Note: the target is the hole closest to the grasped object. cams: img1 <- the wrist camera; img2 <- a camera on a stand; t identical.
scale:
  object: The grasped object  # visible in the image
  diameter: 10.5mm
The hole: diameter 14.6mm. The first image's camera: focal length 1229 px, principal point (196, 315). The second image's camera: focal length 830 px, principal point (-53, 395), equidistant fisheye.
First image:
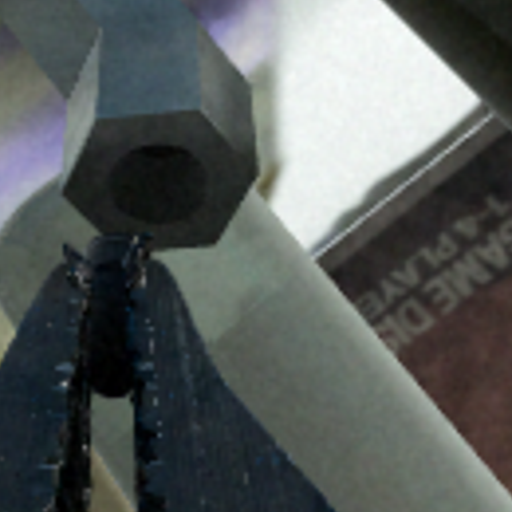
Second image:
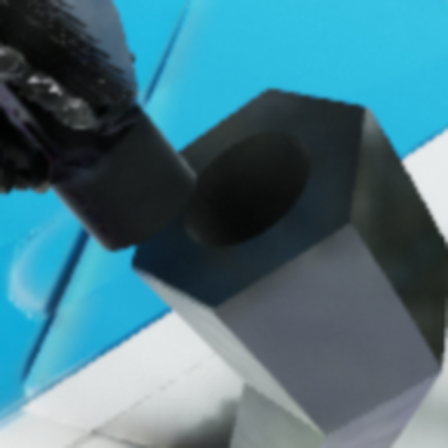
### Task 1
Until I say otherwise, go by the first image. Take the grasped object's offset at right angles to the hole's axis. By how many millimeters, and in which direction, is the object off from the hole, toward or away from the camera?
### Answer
8 mm away from the camera

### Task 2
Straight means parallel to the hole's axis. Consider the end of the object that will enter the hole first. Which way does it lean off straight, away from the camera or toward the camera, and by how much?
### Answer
Away from the camera, 10°

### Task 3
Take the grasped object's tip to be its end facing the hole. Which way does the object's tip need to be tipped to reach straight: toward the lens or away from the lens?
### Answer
Toward the lens, by 10°.

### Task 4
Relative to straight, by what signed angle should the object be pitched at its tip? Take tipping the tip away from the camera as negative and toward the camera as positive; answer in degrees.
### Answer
+10°

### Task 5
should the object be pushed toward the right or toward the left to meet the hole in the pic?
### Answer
toward the right

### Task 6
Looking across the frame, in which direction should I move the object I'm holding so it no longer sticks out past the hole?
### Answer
To the right.
